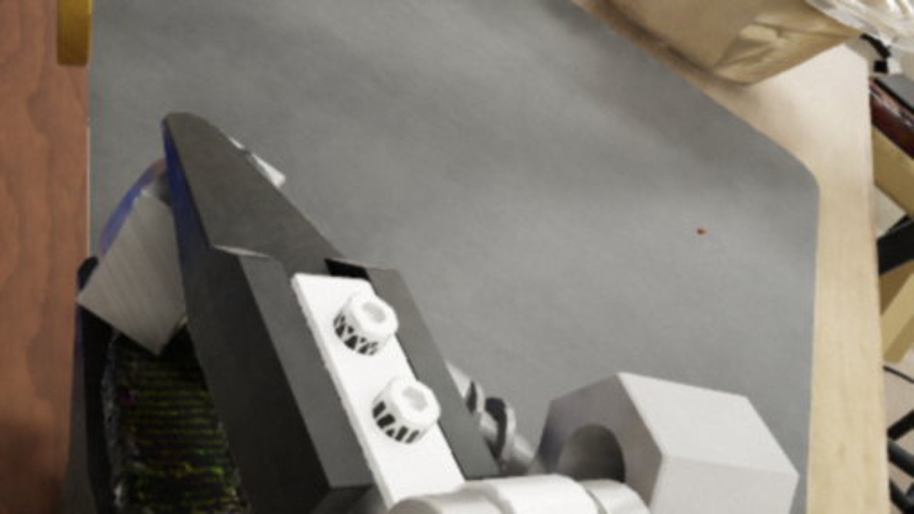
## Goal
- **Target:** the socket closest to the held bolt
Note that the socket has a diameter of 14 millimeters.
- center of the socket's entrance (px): (588, 478)
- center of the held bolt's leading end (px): (538, 479)
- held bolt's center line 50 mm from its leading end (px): (222, 263)
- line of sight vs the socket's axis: 51.2°
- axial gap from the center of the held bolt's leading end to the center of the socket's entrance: 2.2 mm
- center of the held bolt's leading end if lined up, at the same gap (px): (575, 476)
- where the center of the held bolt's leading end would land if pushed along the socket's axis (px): (551, 480)

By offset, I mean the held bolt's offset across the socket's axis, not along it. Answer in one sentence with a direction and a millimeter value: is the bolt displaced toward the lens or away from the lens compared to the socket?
It is displaced 7.8 mm away from the lens.

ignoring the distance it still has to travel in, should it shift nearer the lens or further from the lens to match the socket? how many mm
nearer the lens, 7.8 mm

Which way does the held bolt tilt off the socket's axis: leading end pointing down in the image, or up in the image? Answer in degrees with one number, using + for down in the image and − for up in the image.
25.6

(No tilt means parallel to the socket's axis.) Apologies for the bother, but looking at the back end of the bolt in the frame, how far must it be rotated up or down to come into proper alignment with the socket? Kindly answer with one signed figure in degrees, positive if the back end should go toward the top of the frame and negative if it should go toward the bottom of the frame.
-25.6°

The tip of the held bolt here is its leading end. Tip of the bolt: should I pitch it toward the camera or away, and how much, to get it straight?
Away, 16.8°
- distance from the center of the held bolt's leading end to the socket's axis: 7.9 mm
